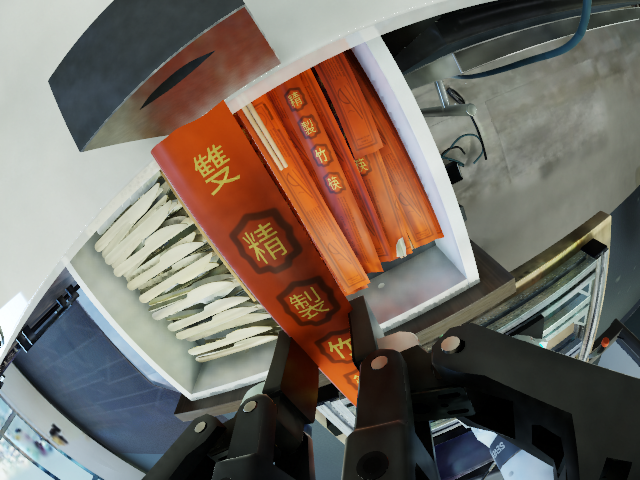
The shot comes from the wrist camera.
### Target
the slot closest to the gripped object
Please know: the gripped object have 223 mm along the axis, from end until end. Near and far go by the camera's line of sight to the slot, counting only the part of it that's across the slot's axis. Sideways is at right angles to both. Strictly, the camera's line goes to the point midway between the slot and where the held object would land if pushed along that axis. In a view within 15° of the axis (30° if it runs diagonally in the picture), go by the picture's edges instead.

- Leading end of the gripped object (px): [182, 124]
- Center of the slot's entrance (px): [174, 79]
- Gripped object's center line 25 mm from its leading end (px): [228, 196]
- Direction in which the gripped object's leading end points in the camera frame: [-0.47, -0.78, -0.41]
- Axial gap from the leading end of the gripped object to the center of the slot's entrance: 15.0 mm
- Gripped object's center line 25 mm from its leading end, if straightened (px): [228, 196]
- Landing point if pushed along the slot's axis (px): [159, 84]
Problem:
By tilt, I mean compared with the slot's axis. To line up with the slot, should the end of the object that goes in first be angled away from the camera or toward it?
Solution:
away
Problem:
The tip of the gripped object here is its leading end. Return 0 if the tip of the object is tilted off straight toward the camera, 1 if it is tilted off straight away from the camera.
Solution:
0
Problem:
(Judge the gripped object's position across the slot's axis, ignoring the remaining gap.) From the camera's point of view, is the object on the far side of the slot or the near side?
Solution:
The near side
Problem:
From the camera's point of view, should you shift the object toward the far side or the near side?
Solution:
The far side
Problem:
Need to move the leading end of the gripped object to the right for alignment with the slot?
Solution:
Yes
